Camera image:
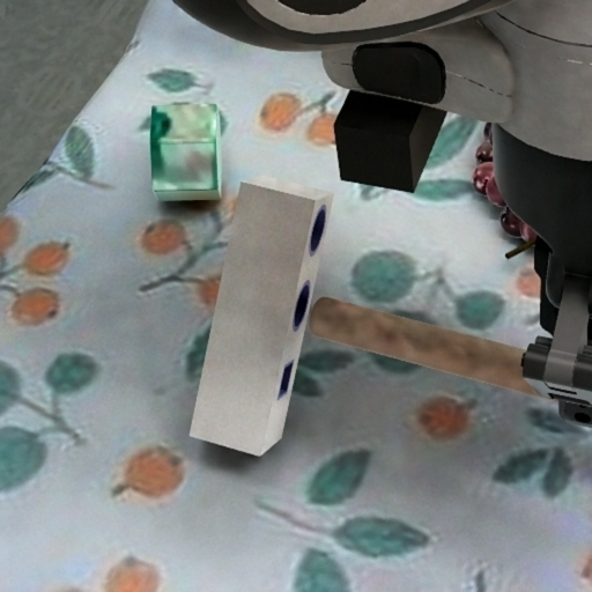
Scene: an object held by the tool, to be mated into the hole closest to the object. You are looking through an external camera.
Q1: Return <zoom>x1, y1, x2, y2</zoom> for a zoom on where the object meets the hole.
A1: <zoom>230, 210, 460, 440</zoom>
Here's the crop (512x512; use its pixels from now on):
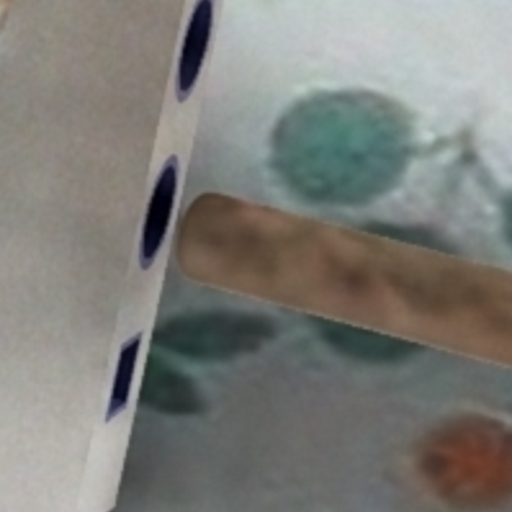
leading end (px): (180, 230)
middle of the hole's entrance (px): (159, 212)
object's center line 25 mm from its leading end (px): (308, 265)
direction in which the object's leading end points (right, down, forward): [-0.94, -0.25, 0.22]
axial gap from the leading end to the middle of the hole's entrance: 4.9 mm
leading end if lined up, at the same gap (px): (183, 218)
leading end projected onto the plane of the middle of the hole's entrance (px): (155, 224)
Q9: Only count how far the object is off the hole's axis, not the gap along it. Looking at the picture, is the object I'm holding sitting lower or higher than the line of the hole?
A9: lower
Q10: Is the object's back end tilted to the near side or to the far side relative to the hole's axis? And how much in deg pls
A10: 0°
